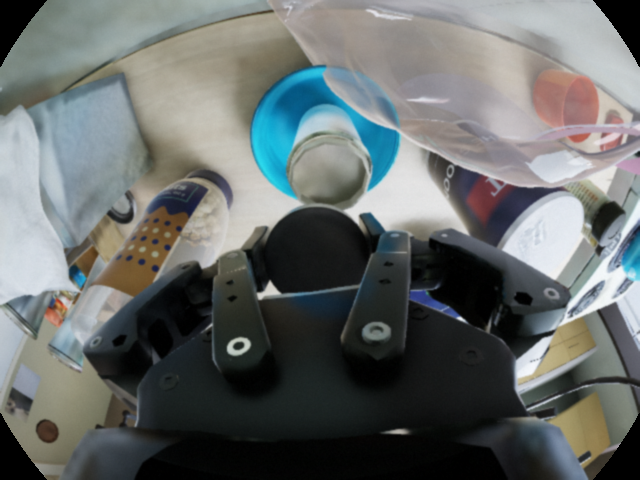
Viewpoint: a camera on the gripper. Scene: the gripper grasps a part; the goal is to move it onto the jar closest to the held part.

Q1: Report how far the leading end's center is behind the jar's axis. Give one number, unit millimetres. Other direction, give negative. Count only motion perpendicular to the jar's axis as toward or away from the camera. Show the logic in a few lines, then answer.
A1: Leading end at (316, 252), jar at (330, 180)
Gap along the axis ≈ 28.7 mm
Pushed straight on, it lands at (317, 218)
Its miss has a component of 38.6 px away from the viewer
Scale that way ≈ 1.5 px/mm
Offset = 38.6 / 1.5 = 25.7 mm
Answer: 25.7

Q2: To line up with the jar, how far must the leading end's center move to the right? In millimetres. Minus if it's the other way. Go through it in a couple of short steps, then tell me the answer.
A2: Leading end at (316, 252), jar at (330, 180)
Gap along the axis ≈ 28.7 mm
Pushed straight on, it lands at (317, 218)
Its miss has a component of 13.6 px to the left
Scale that way ≈ 1.77 px/mm
Offset = 13.6 / 1.77 = 7.7 mm
Answer: 7.7

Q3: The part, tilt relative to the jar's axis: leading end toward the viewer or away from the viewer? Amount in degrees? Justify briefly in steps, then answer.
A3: Leading end at (316, 252)
10 mm back along its center line: (316, 258)
If it were straight, that would be at (316, 266)
The difference has a component of 6.4 px toward the viewer
At about 1.46 px/mm, that's 6.4 / 1.46 = 4.4 mm
Its back end leans asin(4.4 / 10) = 26° that way, so its leading end points away from the viewer
Answer: 26° away

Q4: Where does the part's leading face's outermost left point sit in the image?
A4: (268, 253)

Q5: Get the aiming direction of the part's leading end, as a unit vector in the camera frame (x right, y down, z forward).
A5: [0.00, -0.26, 0.97]

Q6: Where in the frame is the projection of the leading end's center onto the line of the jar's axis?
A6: (332, 209)

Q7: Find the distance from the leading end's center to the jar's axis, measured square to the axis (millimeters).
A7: 26.9
